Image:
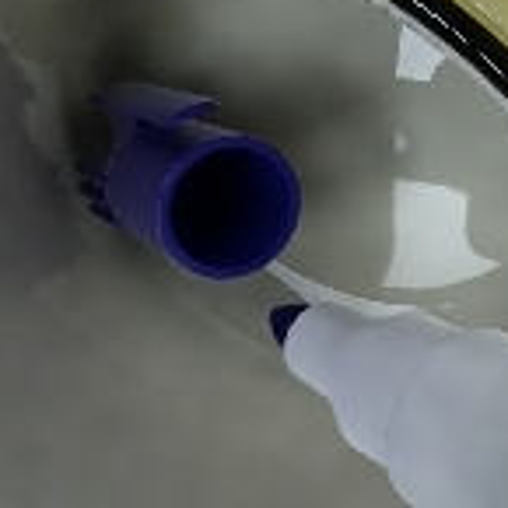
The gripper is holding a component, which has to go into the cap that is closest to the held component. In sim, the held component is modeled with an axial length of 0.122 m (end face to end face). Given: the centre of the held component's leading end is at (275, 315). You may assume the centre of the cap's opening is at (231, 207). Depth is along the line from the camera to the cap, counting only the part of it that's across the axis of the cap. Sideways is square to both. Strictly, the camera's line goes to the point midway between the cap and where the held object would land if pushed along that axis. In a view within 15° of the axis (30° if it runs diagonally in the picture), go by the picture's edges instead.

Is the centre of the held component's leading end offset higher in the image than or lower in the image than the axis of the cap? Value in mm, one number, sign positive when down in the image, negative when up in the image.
7
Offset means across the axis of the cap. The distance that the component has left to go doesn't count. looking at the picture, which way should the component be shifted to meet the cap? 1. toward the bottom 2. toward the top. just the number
2
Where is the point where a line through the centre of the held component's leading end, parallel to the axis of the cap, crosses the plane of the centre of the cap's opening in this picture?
(193, 266)
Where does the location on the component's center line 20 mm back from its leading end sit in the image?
(401, 385)
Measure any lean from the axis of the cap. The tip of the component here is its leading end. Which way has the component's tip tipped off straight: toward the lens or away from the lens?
Toward the lens, by 14°.
